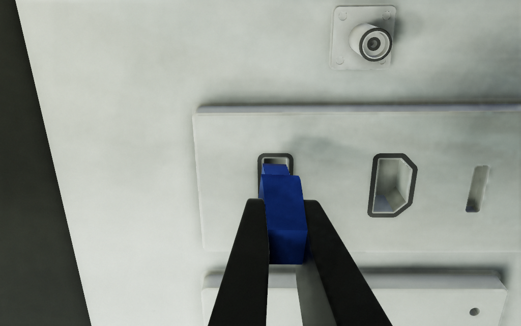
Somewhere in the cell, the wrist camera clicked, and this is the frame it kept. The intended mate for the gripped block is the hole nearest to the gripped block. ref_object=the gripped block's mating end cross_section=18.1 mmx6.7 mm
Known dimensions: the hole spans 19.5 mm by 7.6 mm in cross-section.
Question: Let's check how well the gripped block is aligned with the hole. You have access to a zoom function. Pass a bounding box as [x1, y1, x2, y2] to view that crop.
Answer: [160, 90, 340, 270]
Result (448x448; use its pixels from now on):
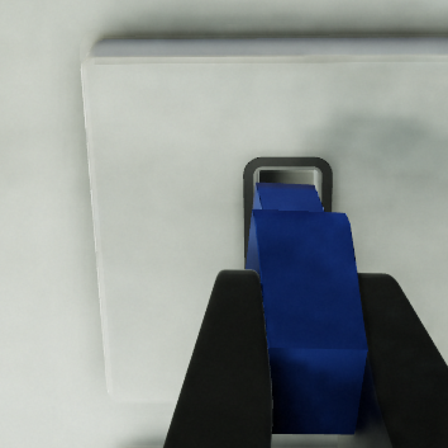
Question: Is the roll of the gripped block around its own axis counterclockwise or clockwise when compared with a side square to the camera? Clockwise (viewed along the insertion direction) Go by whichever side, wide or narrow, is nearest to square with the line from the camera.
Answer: Clockwise
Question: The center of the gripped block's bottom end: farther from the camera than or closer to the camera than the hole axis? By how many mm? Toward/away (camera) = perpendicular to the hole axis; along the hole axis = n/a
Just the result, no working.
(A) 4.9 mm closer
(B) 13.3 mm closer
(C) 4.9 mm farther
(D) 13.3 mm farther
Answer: A
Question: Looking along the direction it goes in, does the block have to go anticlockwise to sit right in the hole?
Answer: Yes
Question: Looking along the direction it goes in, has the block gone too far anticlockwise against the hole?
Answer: No
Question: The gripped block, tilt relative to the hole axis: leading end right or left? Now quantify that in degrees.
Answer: Left, 7 degrees
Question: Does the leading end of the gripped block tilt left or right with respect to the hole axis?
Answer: Left
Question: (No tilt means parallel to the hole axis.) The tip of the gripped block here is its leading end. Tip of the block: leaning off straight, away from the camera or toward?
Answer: Toward
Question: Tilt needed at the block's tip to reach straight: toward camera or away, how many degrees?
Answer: Away, 2°
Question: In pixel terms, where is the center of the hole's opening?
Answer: (287, 240)
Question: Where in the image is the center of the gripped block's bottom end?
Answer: (276, 255)
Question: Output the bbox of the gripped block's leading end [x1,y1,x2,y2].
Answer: [240, 182, 315, 323]
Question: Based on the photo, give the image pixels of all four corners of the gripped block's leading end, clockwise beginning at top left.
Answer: (255, 182), (315, 184), (296, 323), (240, 321)
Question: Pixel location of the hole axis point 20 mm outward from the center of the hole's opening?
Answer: (290, 322)
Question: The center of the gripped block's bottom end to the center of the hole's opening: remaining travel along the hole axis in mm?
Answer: 13.3 mm
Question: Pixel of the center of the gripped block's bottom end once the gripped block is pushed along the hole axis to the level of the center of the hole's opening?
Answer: (275, 206)
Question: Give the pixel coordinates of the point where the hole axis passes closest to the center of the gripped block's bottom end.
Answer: (289, 292)
